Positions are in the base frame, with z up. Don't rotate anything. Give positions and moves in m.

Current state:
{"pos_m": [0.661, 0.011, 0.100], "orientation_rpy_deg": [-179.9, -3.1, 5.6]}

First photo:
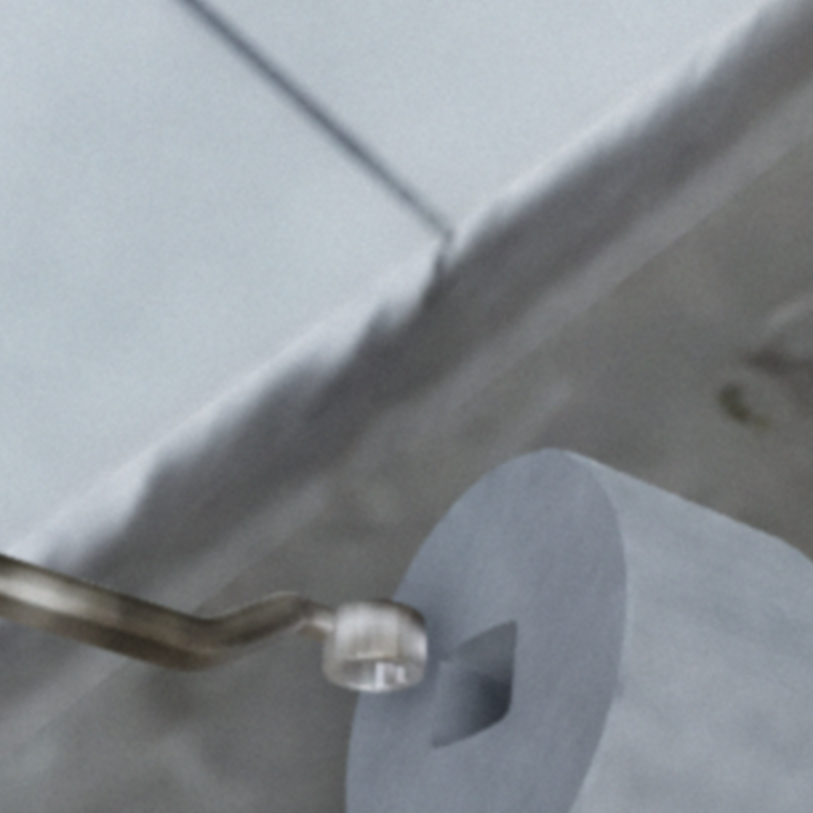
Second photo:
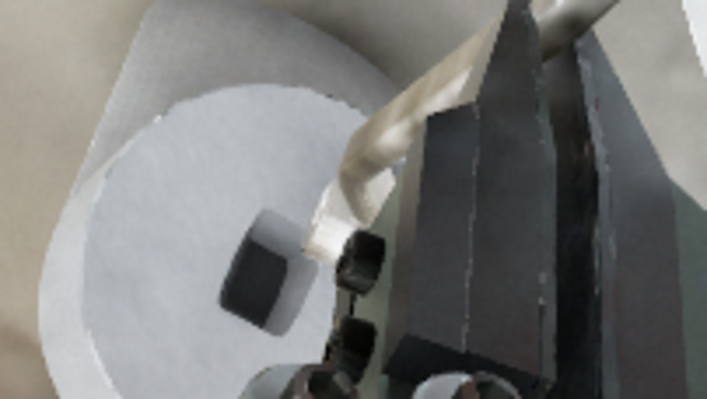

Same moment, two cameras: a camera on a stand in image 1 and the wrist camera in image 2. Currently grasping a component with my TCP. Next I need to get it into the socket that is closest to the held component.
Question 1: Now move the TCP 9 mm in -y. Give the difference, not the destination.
[0.000, -0.009, 0.000]
